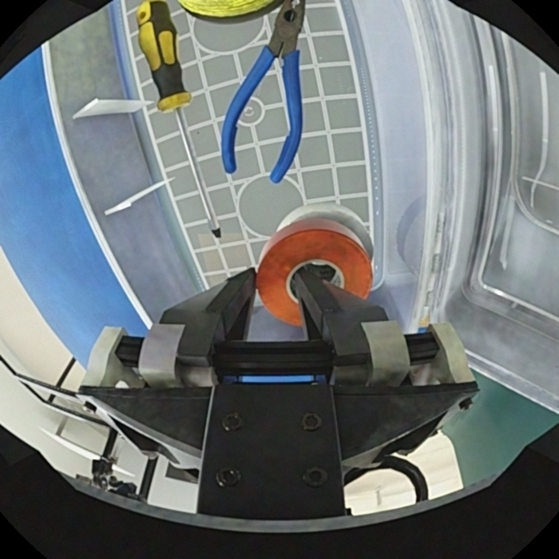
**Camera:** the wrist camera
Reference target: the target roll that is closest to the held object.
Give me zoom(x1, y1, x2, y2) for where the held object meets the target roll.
zoom(160, 120, 400, 360)
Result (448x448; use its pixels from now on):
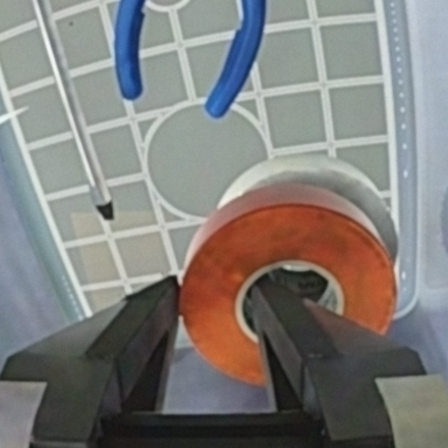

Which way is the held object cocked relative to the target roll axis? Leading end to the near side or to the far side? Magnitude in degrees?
1° to the far side

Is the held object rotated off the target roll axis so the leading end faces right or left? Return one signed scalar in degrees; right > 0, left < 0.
-1
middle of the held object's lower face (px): [286, 278]
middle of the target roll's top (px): [306, 258]
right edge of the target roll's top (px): [400, 244]
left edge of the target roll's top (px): [211, 274]
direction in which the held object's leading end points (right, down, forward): [0.04, -0.56, 0.83]
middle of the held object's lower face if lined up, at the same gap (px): [309, 274]
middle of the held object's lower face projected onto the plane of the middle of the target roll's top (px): [284, 263]
